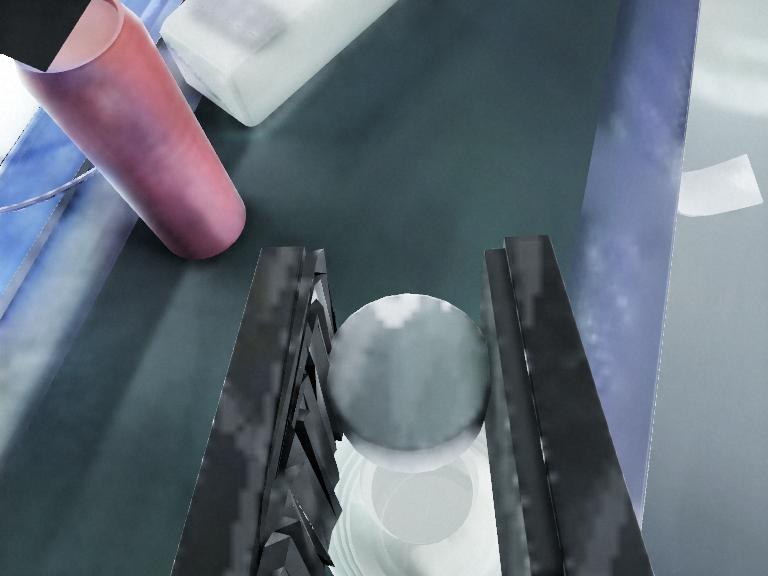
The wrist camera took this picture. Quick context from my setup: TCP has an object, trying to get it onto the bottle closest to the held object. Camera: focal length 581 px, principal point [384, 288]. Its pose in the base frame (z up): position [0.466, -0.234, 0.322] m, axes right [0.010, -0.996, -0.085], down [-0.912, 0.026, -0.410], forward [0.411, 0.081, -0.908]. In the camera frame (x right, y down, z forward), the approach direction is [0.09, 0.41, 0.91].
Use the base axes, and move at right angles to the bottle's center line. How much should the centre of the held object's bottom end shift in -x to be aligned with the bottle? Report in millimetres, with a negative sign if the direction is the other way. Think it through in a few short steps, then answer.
Move right ≈ 0.5 mm, along [0.01, -1.00, 0.00]
Move down in the image ≈ 11.0 mm, along [-1.00, -0.01, 0.00]
x: 0.5 × 0.01 + 11.0 × -1.0 = -11.0 mm
=> 11.0
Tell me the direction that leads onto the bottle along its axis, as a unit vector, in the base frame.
[0.00, 0.00, -1.00]
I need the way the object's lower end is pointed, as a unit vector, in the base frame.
[-0.12, 0.00, -0.99]
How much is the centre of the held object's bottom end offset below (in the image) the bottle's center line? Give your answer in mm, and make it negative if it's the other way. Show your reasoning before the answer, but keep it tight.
Lower end at [411, 398], bottle at [418, 478]
Gap along the axis ≈ 16.8 mm
Pushed straight on, it lands at [414, 418]
Its miss has a component of 59.7 px up in the image
Scale that way ≈ 5.44 px/mm
Offset = 59.7 / 5.44 = 11.0 mm
=> -11.0
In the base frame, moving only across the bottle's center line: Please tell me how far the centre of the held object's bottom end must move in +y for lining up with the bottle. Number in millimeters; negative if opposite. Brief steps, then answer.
Move right ≈ 0.5 mm, along [0.01, -1.00, 0.00]
Move down in the image ≈ 11.0 mm, along [-1.00, -0.01, 0.00]
y: 0.5 × -1.0 + 11.0 × -0.01 = -0.6 mm
=> -0.6
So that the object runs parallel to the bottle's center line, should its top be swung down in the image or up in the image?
Down
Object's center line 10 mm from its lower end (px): [408, 374]
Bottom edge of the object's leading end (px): [412, 475]
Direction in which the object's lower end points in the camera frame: [0.08, 0.51, 0.86]
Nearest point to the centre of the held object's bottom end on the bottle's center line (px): [415, 466]
